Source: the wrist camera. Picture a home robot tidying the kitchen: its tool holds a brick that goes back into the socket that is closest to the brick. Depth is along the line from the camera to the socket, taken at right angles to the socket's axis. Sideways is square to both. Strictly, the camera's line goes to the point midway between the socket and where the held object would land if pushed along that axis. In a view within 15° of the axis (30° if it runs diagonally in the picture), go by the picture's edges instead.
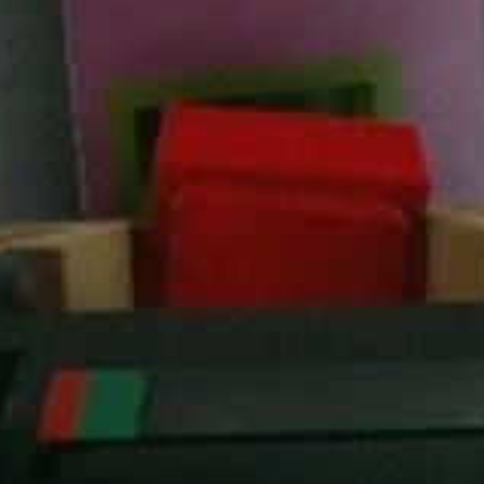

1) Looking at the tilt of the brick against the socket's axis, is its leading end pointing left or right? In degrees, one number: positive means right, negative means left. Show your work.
Leading end at (280, 230)
20 mm back along its center line: (280, 301)
If it were straight, that would be at (308, 282)
The difference has a component of 33.3 px left
At about 8.8 px/mm, that's 33.3 / 8.8 = 3.8 mm
Its tail end leans asin(3.8 / 20) = 11° that way, so its leading end points right
Answer: 11
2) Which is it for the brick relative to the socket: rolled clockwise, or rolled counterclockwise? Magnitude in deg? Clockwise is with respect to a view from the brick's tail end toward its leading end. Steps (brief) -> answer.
Across its leading end, its midline runs from (156, 220) to (402, 240)
Matched to the socket, that would run from (156, 239) to (403, 221)
So it's rolled about 9° clockwise
Answer: Clockwise, 9°
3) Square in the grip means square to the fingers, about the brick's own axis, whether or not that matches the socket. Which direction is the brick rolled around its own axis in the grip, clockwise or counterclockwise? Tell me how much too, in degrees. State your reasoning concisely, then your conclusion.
Across its leading end, its midline runs from (156, 220) to (402, 240)
Square in the fingers, that would run from (156, 232) to (403, 228)
So it's rolled about 6° clockwise
Answer: Clockwise, 6°
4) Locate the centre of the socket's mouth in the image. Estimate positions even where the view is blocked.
(264, 212)
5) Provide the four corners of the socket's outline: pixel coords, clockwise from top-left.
(132, 108), (373, 81), (389, 310), (154, 344)
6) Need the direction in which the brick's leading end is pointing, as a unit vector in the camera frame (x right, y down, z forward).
[-0.05, -0.24, 0.97]
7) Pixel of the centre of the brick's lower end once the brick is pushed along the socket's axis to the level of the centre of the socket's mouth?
(269, 209)
